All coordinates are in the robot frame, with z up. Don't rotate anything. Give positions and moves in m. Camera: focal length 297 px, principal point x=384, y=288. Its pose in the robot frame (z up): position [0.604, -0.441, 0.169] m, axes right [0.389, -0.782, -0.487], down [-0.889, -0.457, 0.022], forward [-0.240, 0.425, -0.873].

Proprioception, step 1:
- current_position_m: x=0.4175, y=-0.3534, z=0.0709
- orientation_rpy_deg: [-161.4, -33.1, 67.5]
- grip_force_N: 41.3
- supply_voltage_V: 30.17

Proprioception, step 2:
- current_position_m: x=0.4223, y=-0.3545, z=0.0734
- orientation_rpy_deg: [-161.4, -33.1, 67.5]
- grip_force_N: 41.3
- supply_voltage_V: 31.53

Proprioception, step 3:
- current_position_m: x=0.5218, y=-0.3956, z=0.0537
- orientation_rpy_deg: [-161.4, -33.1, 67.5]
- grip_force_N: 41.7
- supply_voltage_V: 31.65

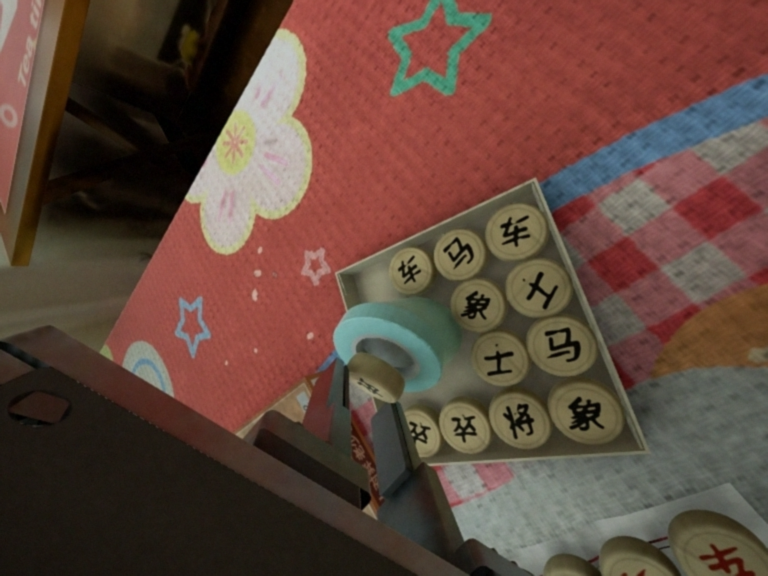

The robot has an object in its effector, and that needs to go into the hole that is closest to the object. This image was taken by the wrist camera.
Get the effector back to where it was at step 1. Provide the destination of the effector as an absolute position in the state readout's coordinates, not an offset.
x=0.4175, y=-0.3534, z=0.0709

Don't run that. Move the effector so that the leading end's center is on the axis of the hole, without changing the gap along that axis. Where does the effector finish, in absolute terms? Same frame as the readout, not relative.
x=0.5215, y=-0.3956, z=0.0535
